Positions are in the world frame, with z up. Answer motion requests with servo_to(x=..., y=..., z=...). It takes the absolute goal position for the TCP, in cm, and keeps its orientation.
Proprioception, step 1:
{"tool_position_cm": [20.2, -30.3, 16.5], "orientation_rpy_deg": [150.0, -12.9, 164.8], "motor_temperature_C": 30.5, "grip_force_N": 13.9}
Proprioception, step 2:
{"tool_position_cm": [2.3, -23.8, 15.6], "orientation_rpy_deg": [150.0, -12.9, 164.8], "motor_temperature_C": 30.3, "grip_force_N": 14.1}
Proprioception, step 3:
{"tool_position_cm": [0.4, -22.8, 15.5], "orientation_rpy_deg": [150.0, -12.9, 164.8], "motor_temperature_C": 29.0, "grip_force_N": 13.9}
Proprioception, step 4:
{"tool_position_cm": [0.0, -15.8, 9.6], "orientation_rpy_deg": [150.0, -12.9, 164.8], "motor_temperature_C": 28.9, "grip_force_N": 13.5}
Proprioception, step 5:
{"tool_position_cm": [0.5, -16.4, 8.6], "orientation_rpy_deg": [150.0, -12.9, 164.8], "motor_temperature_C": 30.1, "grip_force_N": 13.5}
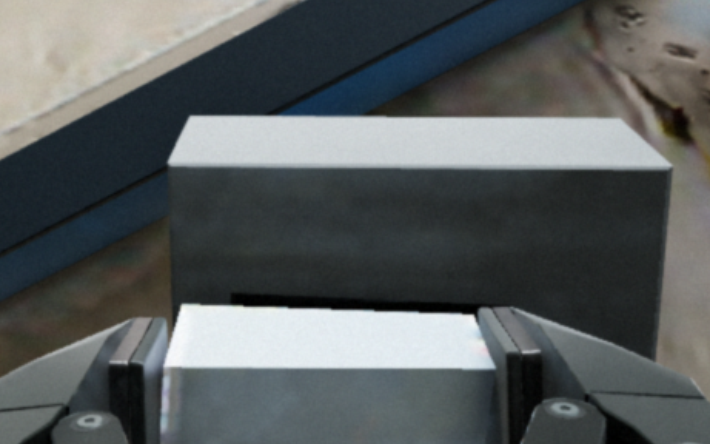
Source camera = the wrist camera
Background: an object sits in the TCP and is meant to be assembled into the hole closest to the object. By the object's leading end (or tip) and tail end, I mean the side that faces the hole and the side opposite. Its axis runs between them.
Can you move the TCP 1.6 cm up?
servo_to(x=0.5, y=-16.4, z=10.2)
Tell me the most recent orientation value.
[150.0, -12.9, 164.8]
